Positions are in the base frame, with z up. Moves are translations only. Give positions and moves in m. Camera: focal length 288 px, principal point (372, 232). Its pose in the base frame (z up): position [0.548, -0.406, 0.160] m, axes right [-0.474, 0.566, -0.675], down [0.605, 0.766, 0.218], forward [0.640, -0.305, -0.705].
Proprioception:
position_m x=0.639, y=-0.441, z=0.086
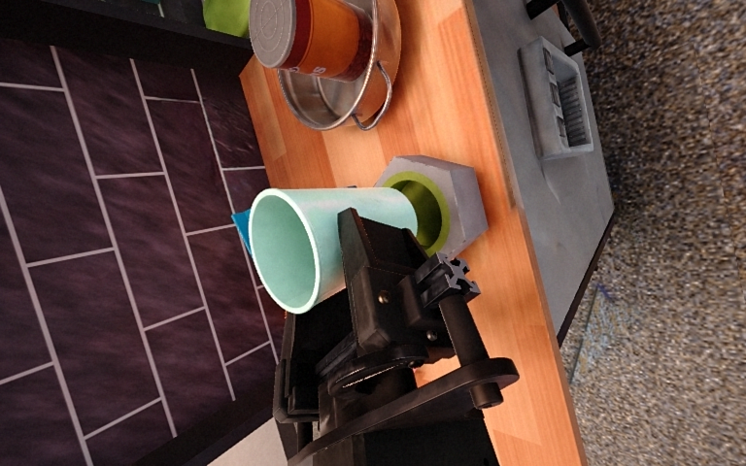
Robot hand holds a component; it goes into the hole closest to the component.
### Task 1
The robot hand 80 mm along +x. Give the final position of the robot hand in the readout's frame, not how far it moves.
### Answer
x=0.719, y=-0.441, z=0.086

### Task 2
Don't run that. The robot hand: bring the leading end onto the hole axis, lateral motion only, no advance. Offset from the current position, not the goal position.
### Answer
x=-0.002, y=0.002, z=0.000
